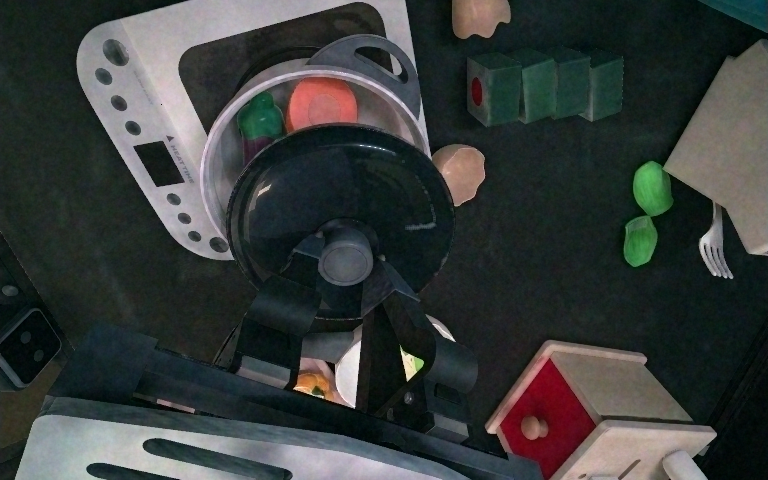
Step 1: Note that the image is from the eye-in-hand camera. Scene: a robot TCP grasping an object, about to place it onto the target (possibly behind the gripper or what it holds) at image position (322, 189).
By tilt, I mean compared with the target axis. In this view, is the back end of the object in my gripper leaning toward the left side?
Yes
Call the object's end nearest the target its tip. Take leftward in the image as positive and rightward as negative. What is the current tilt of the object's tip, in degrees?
-7°
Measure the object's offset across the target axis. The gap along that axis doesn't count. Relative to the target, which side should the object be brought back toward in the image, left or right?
Left
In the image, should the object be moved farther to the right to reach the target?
No
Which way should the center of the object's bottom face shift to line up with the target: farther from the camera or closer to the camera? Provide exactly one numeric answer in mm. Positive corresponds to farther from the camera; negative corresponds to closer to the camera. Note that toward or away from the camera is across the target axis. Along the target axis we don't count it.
-21
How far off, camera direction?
21 mm too far from the camera.
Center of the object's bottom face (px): [343, 229]
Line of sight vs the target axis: 27°
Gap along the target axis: 10 mm
